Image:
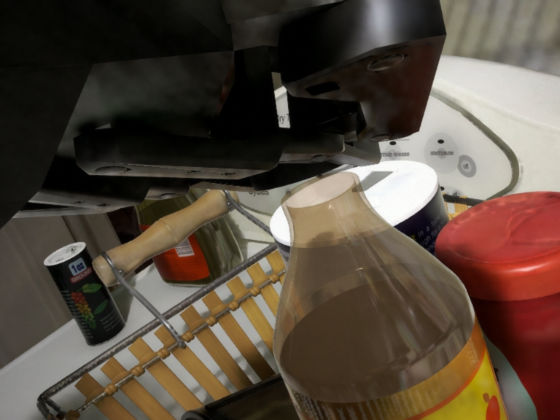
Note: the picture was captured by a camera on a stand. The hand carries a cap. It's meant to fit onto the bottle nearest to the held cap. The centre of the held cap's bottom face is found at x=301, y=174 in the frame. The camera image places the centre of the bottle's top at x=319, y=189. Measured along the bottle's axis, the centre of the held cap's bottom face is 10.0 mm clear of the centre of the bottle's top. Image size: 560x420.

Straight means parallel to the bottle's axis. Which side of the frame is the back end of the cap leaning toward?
Right
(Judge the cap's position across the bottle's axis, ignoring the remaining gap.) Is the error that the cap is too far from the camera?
No
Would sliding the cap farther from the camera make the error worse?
No
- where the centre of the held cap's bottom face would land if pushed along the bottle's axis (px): x=312, y=204
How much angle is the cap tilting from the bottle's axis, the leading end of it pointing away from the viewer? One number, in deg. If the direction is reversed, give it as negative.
-12
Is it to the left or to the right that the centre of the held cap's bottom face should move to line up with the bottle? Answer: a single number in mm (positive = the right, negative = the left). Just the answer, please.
3
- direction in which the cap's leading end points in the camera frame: [0.31, 0.94, 0.15]
